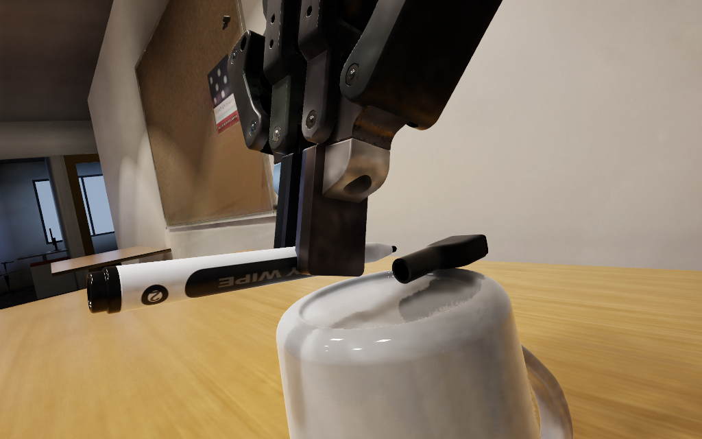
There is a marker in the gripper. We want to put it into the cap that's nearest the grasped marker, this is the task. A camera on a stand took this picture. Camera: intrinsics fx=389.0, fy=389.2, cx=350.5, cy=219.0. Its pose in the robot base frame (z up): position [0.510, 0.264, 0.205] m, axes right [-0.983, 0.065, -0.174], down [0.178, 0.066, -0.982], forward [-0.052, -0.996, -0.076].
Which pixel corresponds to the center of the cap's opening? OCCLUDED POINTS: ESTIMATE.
(401, 271)
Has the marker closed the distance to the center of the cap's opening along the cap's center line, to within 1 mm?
yes
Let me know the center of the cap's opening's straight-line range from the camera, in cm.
14.7 cm
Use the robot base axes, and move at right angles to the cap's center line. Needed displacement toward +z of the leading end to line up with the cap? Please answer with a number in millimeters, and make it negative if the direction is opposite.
-8.7
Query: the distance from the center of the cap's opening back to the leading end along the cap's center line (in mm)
0.0 mm
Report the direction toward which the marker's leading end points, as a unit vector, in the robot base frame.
[-0.80, -0.58, -0.13]
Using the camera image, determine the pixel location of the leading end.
(397, 248)
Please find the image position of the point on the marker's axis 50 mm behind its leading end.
(276, 265)
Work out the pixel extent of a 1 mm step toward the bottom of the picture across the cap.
2.7
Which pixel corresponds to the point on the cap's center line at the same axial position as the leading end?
(401, 271)
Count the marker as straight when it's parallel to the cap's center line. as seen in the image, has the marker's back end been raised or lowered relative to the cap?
it's been raised.
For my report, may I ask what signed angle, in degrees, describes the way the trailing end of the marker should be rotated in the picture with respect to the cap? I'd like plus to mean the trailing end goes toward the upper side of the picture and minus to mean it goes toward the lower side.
-8°
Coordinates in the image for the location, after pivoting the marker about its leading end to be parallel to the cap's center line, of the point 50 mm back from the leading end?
(281, 289)
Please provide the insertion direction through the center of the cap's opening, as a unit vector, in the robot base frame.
[-0.80, -0.60, 0.01]
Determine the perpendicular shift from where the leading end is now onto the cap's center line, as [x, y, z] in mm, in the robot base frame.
[-0.1, 0.0, -8.7]
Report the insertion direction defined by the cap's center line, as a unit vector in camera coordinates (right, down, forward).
[0.74, -0.19, 0.64]
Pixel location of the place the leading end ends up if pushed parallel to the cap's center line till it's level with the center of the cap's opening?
(397, 248)
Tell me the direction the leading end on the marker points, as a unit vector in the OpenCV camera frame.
[0.78, -0.05, 0.63]
